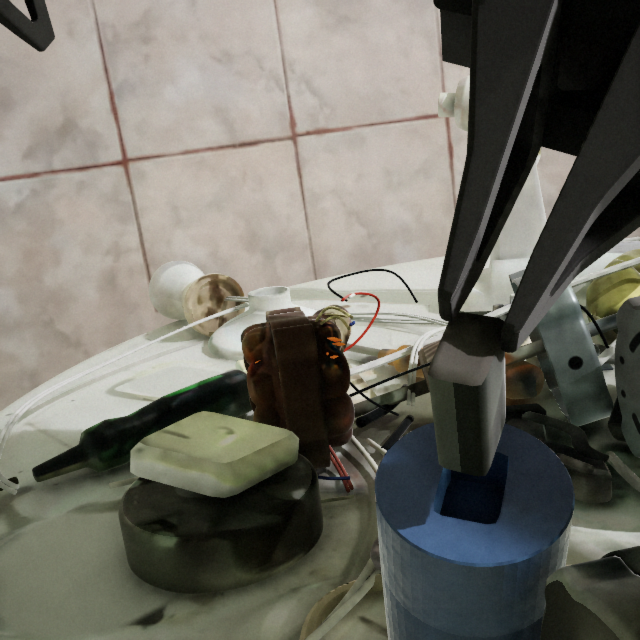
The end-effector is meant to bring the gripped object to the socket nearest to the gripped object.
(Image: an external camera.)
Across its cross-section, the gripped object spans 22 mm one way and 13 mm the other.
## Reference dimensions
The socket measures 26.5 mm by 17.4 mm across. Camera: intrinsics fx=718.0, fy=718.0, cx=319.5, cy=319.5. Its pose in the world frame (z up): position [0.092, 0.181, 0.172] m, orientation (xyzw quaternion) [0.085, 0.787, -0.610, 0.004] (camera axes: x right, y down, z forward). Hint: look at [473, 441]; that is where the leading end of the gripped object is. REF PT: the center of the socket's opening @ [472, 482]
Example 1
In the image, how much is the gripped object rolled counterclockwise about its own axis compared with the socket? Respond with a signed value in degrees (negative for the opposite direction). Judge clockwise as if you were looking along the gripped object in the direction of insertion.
-6
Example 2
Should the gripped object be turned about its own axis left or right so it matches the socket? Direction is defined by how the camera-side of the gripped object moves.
right
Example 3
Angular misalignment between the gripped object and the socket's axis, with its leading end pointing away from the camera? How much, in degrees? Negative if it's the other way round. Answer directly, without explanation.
+9
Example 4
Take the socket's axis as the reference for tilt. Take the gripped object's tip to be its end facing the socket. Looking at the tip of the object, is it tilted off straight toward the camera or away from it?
Away
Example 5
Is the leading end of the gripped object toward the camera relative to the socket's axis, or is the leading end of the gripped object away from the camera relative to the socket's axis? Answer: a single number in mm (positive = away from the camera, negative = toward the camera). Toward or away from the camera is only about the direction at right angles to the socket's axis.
0
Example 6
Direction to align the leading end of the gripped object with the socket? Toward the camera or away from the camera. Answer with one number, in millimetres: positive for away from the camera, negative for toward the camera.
0
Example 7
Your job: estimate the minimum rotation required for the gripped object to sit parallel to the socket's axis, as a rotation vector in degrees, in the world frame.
[8, -6, 2]
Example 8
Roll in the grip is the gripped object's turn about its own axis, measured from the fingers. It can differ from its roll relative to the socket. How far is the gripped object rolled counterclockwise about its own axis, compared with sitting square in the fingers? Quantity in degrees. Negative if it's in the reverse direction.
+5
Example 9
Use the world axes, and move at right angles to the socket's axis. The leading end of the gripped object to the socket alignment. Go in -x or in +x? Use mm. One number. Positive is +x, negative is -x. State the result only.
0
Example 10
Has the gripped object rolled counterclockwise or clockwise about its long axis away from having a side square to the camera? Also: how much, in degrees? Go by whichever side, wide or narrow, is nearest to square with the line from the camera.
18° clockwise
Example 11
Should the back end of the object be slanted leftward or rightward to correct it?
It should be slanted rightward.
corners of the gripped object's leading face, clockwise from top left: [460, 404], [508, 414], [487, 481], [436, 469]
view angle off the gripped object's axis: 37°
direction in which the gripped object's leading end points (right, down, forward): [0.18, 0.72, 0.67]
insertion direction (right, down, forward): [0.10, 0.82, 0.56]
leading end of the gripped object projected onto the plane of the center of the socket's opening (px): [471, 483]
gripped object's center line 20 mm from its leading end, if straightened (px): [475, 381]
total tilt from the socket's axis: 10°
